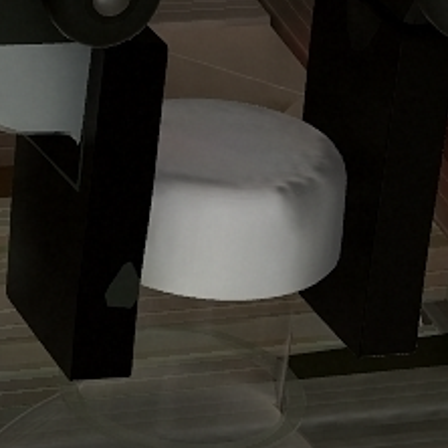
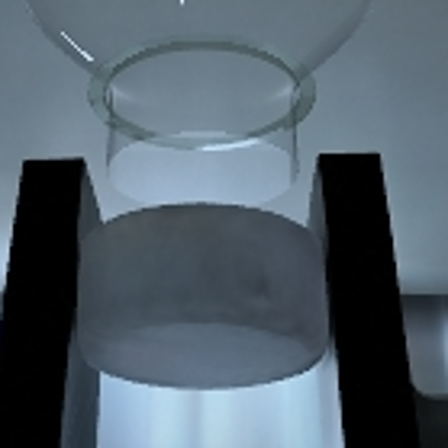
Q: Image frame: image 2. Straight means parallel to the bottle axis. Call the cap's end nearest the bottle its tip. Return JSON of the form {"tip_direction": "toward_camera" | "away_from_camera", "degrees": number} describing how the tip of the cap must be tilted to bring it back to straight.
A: {"tip_direction": "toward_camera", "degrees": 4.1}
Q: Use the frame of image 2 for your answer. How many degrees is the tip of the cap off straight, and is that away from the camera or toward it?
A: 4.1°, away from the camera
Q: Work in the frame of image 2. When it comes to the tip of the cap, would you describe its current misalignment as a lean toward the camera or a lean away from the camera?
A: Away
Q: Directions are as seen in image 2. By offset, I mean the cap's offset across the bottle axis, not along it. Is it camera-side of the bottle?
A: No.
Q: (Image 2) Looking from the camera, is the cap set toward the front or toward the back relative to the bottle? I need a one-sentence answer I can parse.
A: It is set toward the back.
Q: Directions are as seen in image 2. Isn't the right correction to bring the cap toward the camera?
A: Yes
